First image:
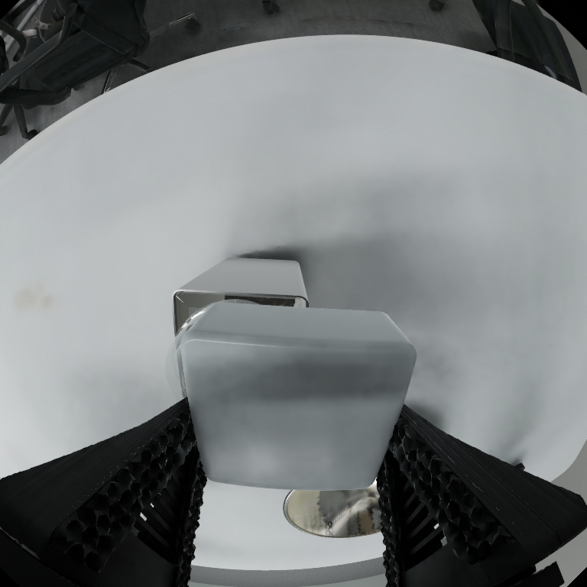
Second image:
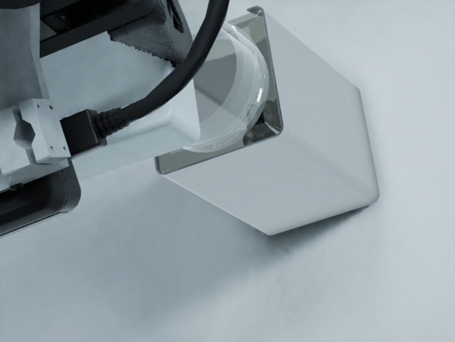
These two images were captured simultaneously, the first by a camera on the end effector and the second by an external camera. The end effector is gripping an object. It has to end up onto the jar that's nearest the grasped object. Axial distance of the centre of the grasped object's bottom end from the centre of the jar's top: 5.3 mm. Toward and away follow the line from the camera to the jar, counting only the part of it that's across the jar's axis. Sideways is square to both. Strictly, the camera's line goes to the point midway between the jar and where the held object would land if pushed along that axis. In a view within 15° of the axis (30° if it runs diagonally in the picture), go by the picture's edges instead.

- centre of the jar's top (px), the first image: (229, 382)
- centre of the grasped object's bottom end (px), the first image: (294, 386)
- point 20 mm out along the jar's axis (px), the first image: (217, 415)
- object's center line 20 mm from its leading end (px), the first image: (294, 425)
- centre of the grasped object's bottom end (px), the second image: (126, 96)
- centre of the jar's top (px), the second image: (185, 73)
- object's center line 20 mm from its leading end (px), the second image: (101, 78)
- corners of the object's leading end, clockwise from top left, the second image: (56, 54), (183, 7), (202, 141), (70, 185)
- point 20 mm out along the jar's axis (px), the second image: (160, 56)
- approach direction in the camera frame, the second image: [0.46, 0.28, 0.84]
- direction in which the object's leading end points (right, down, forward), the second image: [0.44, 0.31, 0.85]
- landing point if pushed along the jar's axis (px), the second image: (133, 100)
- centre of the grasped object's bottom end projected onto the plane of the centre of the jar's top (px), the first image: (294, 378)
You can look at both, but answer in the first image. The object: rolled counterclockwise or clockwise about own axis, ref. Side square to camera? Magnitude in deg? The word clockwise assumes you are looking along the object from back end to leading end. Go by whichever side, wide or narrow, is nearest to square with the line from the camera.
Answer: clockwise, 3°
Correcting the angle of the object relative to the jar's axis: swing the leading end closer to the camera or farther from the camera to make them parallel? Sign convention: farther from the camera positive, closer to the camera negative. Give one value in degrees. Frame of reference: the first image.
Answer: 1
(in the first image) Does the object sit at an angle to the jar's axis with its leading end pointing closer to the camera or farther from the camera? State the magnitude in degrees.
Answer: closer, 1°
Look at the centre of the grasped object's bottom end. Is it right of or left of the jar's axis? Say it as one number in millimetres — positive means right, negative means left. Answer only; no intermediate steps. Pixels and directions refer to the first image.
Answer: 23.7
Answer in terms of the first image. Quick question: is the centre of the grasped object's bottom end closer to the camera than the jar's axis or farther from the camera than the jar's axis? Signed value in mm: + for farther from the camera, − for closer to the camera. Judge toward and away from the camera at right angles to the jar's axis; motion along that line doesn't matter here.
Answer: -6.5
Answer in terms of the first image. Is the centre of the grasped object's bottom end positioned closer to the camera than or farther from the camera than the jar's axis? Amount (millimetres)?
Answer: closer, 6.5 mm
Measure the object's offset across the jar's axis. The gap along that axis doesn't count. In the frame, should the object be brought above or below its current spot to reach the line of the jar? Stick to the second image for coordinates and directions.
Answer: Above
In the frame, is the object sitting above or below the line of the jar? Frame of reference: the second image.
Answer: Below
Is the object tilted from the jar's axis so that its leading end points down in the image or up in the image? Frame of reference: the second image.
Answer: down
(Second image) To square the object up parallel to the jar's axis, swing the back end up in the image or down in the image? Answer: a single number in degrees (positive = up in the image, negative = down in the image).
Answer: -2
